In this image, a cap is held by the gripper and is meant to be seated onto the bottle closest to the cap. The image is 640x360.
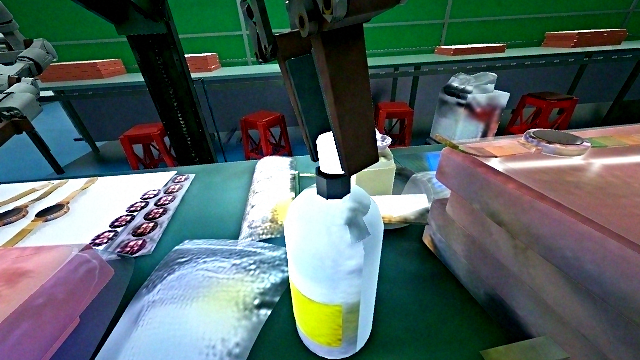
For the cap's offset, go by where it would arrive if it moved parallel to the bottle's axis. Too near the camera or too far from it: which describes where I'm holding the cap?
Too near the camera.
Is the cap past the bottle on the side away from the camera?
No
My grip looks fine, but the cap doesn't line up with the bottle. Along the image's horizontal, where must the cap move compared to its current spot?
To the left of it.
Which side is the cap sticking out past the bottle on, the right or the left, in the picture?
right
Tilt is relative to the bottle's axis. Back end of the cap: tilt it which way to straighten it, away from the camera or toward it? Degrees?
Toward the camera, 10°
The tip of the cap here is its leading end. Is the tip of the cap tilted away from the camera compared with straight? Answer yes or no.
no
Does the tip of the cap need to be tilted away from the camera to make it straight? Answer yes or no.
yes
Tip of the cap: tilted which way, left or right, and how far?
7° to the right
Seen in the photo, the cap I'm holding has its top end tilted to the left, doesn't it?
Yes
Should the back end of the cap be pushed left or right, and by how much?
Right, 7°
